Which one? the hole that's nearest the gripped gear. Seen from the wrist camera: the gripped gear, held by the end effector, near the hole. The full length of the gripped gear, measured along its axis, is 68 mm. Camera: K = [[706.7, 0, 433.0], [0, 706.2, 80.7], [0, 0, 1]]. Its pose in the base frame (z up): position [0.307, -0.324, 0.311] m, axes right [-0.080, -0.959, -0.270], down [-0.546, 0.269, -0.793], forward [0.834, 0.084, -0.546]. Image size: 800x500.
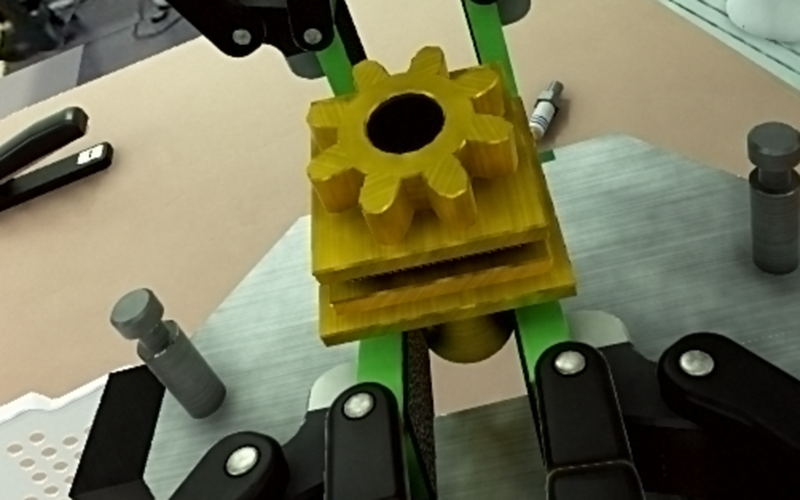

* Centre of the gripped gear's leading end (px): [466, 315]
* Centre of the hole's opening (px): [481, 330]
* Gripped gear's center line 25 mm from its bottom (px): [448, 259]
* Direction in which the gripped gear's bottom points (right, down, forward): [0.18, 0.68, 0.71]
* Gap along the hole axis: 10.4 mm
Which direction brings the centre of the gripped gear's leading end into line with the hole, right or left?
Right
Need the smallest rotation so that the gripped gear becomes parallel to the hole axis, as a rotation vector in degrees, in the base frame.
[-4, 12, 0]
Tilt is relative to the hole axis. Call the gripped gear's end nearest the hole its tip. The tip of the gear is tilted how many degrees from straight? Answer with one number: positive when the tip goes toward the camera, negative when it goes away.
-12°
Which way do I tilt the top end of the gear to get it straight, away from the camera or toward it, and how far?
Away from the camera, 12 degrees
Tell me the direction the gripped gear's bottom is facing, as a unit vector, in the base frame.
[0.20, 0.07, -0.98]
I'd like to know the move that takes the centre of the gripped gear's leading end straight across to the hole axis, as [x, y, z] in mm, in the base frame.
[3.0, -1.2, 0.0]
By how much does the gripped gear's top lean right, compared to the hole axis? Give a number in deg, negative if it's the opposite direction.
2
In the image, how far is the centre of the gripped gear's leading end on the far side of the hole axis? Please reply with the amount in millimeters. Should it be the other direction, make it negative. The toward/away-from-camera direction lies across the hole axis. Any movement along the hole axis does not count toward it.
-2.7
